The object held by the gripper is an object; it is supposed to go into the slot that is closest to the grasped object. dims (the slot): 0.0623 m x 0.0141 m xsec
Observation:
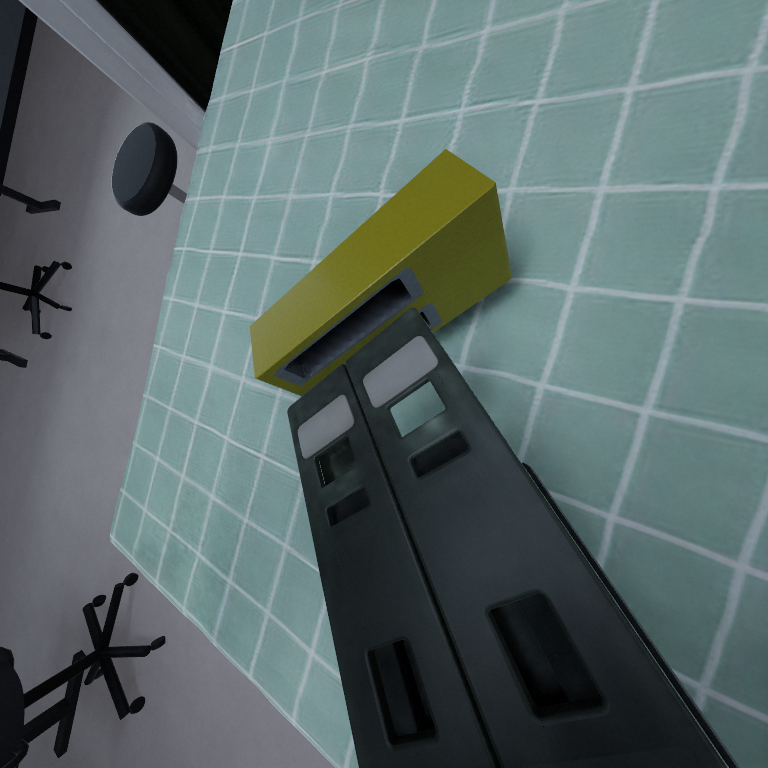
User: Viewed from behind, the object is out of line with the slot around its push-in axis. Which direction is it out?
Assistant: Counterclockwise

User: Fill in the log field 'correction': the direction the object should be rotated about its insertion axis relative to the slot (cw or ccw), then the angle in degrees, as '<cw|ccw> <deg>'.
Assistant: cw 3

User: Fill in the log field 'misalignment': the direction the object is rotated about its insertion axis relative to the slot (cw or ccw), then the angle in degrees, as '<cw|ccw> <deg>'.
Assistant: ccw 3

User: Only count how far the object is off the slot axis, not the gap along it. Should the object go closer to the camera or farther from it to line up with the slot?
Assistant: Farther

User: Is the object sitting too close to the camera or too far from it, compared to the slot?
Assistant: Too close

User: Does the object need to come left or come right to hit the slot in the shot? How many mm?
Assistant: Right, 2.3 mm

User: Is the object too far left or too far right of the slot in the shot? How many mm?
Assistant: Left, 2.3 mm
